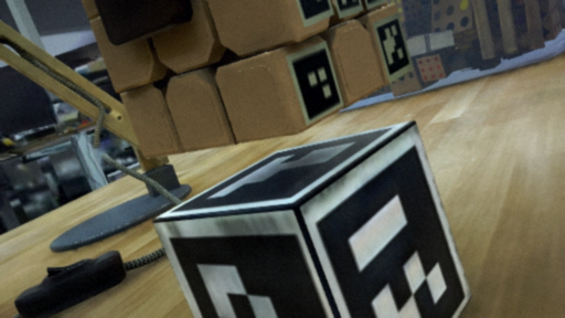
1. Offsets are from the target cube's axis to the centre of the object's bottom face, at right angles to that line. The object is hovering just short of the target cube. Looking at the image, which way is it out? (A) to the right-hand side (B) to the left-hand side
A
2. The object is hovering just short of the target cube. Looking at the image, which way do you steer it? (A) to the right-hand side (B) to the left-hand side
B
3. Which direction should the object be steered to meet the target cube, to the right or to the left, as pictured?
It should be steered to the left.
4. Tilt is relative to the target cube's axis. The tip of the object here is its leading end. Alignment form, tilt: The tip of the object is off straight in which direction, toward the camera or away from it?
The tip is off straight by 3° away from the camera.
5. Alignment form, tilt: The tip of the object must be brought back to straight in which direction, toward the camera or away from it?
The tip must be brought back 3° toward the camera.
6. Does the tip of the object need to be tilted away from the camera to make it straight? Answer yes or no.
no
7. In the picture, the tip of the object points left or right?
left
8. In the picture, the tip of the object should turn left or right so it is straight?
right
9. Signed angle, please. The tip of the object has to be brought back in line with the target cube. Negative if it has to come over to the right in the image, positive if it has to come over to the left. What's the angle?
-3°
